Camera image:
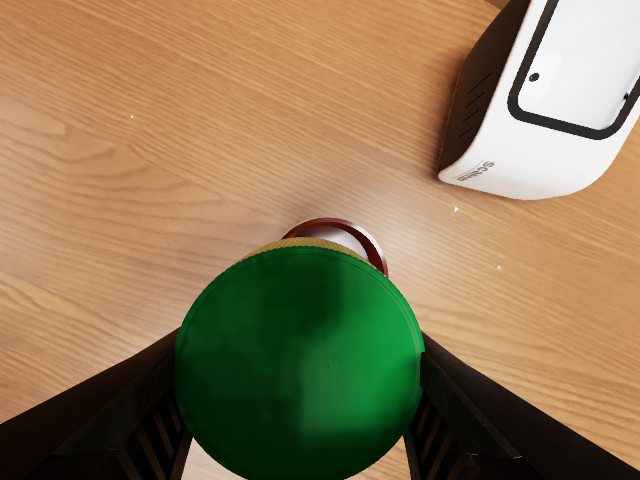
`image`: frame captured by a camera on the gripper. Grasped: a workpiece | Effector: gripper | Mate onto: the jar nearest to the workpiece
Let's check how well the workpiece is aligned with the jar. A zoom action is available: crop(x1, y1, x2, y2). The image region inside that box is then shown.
crop(130, 170, 440, 480)
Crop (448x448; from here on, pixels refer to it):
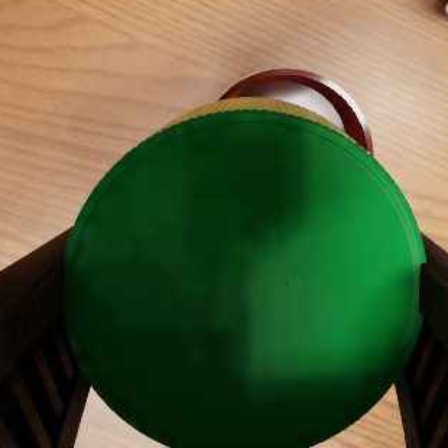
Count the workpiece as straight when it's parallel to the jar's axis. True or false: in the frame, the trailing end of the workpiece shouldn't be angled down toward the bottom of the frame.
True
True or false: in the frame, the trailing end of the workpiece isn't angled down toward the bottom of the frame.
False
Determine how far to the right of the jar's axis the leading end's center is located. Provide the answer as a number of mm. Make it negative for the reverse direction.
-11.3
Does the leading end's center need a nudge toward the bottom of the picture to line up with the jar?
no
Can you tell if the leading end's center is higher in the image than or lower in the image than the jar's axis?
lower
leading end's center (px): (251, 232)
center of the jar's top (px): (286, 157)
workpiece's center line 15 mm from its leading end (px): (249, 265)
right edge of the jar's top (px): (374, 156)
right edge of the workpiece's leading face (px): (385, 230)
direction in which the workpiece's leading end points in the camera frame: [-0.05, -0.08, 1.00]
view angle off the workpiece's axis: 25°
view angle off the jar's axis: 10°
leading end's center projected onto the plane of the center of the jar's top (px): (251, 201)
